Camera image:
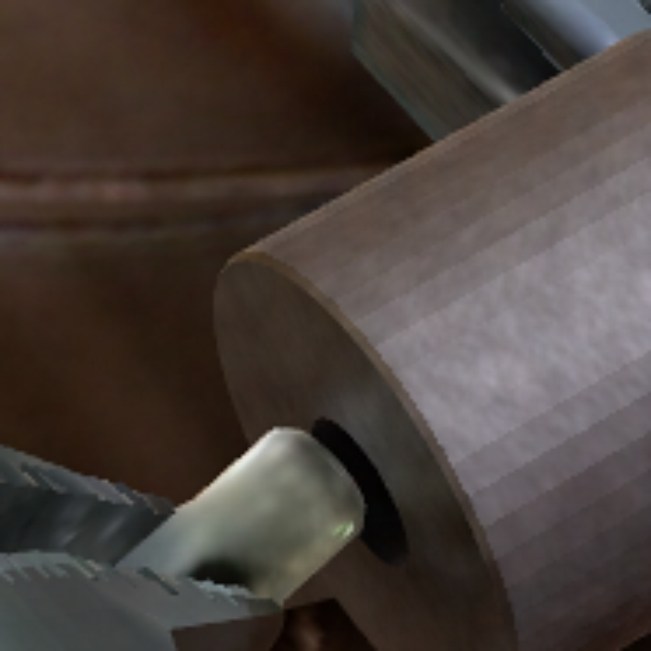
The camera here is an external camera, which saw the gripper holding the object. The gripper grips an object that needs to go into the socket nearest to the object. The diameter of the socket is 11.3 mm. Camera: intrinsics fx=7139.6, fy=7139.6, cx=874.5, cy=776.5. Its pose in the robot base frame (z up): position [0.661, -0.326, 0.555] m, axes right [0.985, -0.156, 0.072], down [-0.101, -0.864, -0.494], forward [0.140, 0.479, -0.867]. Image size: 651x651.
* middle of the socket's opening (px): (360, 492)
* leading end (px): (325, 472)
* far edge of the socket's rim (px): (337, 505)
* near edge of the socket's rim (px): (383, 479)
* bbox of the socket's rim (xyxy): [312, 417, 408, 567]
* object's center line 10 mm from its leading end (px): (218, 568)
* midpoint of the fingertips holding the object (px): (231, 594)
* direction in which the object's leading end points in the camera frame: [0.68, -0.65, 0.34]
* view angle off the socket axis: 72.2°
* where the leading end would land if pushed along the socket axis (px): (349, 458)
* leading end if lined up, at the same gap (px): (335, 506)

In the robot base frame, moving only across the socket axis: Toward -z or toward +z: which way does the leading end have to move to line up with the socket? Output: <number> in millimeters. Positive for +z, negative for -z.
-3

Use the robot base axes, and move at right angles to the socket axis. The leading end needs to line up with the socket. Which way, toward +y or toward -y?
-y

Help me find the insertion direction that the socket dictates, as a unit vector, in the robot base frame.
[0.89, 0.46, 0.00]

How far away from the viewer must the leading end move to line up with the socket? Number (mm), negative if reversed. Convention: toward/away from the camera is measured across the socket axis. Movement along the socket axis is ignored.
2

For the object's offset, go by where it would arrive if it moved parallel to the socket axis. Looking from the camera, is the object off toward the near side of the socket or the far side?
Near side

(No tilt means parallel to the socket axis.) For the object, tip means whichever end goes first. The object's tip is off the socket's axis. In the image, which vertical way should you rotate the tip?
Down

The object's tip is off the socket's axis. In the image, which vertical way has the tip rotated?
Up
